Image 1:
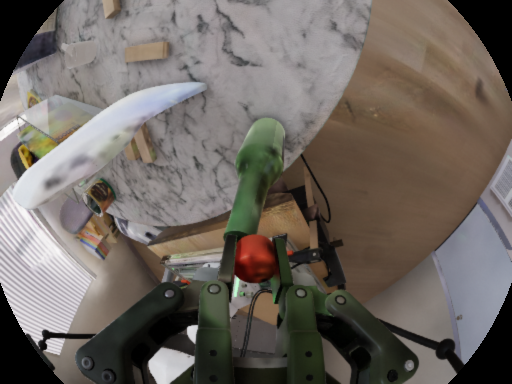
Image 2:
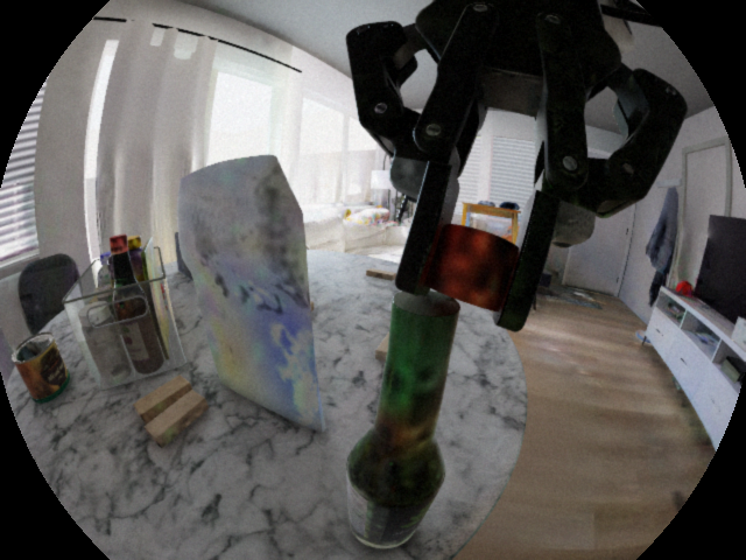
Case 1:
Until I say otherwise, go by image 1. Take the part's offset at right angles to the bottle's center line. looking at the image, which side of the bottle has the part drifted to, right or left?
right
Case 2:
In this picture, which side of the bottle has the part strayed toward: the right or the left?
It has strayed toward the right.
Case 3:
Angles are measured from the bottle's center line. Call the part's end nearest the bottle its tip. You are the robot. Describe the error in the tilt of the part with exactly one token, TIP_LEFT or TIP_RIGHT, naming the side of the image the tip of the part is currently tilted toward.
TIP_LEFT
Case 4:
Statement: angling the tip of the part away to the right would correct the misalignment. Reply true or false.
true
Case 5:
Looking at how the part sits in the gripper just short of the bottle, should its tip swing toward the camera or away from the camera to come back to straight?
Its tip should swing 16.3° toward the camera.
